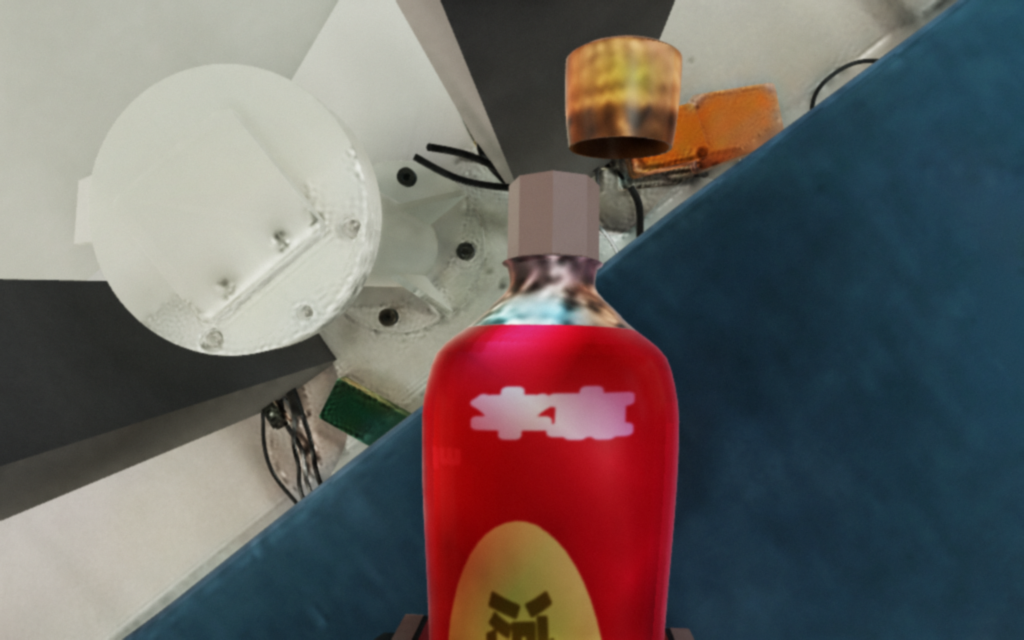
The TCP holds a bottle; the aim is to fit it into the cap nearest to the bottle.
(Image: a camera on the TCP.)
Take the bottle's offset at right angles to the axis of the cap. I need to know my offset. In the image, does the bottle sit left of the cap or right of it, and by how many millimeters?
Left of it, 18 mm

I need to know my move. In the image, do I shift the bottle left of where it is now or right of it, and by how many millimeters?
Right of it, 18 mm

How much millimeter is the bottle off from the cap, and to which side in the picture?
18 mm to the left

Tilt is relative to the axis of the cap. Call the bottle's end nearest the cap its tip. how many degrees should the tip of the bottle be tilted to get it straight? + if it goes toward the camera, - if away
+8°

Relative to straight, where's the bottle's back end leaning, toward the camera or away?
It's leaning toward the camera.

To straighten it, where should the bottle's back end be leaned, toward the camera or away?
It should be leaned away from the camera.
